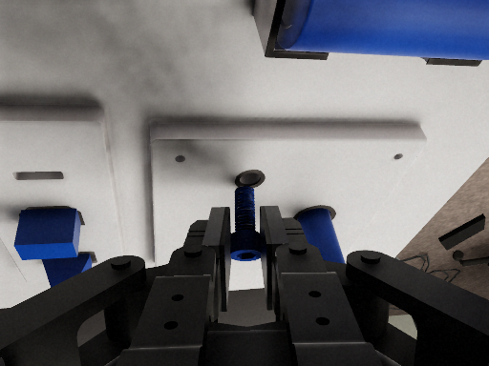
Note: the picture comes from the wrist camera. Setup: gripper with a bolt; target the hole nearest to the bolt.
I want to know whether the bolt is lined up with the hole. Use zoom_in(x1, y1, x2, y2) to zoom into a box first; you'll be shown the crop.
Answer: zoom_in(180, 140, 310, 270)
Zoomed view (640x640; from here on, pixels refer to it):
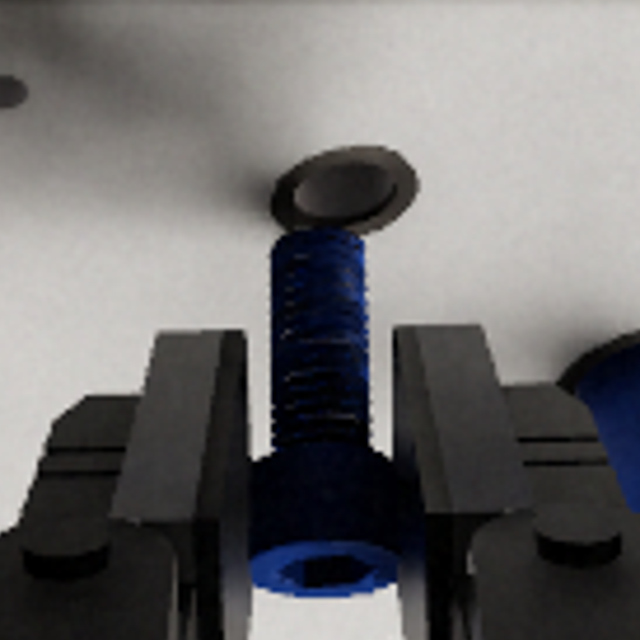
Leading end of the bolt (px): [317, 246]
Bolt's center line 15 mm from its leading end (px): [321, 411]
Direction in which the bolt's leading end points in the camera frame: [-0.02, -0.86, 0.51]
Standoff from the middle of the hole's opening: 4 mm
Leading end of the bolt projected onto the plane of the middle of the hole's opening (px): [310, 210]
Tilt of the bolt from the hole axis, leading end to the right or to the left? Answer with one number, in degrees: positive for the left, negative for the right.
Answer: -8
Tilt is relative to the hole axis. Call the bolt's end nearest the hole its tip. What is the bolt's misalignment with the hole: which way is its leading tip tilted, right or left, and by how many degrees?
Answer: Right, 8 degrees
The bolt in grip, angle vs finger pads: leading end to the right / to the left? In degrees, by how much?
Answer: 0°
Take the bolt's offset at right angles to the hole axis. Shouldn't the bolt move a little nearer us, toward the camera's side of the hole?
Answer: Yes
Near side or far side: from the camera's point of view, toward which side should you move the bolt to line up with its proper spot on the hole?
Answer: Near side
